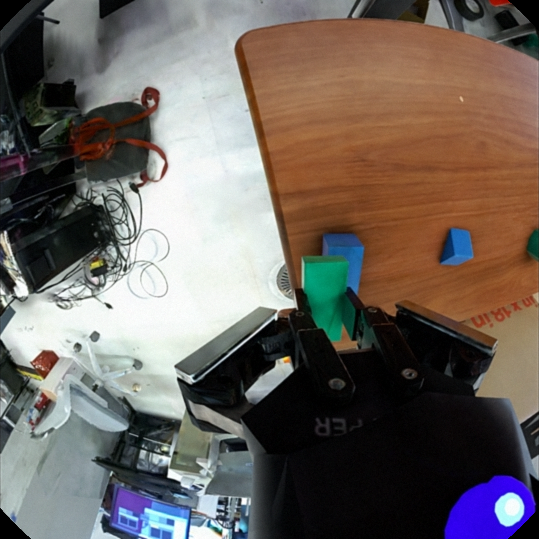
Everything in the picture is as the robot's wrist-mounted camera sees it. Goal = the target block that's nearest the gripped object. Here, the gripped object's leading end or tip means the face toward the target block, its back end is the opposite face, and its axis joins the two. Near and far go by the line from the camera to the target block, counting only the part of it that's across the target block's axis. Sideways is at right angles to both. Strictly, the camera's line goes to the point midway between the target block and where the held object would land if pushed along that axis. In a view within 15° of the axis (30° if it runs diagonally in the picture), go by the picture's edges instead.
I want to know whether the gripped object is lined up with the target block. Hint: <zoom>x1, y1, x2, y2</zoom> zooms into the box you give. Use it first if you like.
<zoom>230, 190, 380, 340</zoom>
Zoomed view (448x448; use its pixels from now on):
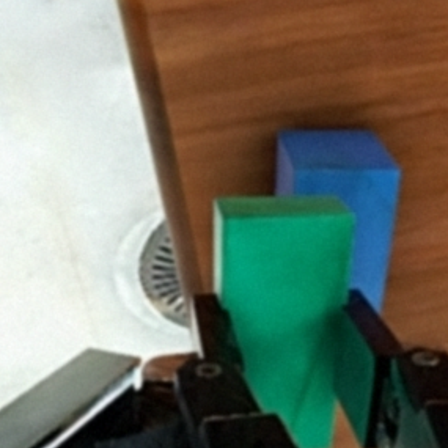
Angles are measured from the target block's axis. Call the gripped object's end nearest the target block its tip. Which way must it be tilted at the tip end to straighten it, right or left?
right
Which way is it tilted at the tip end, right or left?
left
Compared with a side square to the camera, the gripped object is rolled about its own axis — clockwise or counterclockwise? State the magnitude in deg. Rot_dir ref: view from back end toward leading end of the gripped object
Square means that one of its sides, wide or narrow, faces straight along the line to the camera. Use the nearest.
clockwise, 22°
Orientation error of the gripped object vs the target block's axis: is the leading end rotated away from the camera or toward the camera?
away
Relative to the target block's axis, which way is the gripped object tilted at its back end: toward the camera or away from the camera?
toward
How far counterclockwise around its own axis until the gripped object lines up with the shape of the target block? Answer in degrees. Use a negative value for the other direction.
0
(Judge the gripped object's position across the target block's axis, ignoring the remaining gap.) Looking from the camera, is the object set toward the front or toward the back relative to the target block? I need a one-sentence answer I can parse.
It is set toward the front.
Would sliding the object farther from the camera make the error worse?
No
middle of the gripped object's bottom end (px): (271, 316)
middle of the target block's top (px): (339, 268)
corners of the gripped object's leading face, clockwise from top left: (214, 196), (336, 193), (317, 418), (210, 424)
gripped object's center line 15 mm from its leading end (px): (282, 346)
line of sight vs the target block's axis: 34°
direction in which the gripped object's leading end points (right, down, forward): [0.01, -0.34, 0.94]
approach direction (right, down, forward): [0.05, -0.48, 0.87]
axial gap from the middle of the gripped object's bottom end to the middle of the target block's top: 30.0 mm
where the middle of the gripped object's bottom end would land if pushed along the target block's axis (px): (256, 253)
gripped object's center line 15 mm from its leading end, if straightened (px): (279, 355)
